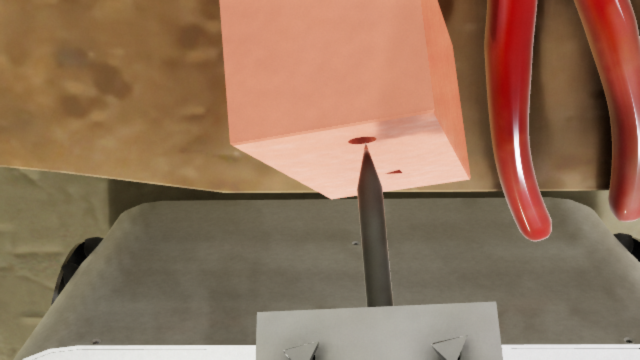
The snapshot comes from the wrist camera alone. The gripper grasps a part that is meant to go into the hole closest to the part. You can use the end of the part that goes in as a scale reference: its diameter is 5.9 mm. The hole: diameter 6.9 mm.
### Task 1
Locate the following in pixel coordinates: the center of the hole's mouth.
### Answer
[362, 140]
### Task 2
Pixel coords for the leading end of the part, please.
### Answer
[365, 141]
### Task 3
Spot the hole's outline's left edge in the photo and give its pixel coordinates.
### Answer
[348, 142]
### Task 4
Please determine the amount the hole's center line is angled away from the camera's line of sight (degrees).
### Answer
76
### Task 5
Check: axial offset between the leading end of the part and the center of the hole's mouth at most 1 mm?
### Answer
yes
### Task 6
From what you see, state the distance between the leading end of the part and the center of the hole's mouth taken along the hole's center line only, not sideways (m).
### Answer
0.000
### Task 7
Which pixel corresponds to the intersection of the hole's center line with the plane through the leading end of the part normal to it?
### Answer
[362, 141]
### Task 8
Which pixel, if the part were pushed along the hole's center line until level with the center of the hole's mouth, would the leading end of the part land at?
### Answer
[365, 140]
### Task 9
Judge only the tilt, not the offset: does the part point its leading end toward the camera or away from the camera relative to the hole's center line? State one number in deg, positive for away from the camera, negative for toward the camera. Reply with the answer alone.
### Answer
9
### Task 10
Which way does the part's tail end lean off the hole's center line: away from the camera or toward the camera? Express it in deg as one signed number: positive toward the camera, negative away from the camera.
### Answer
9
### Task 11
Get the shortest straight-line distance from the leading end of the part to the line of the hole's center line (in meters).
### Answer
0.001
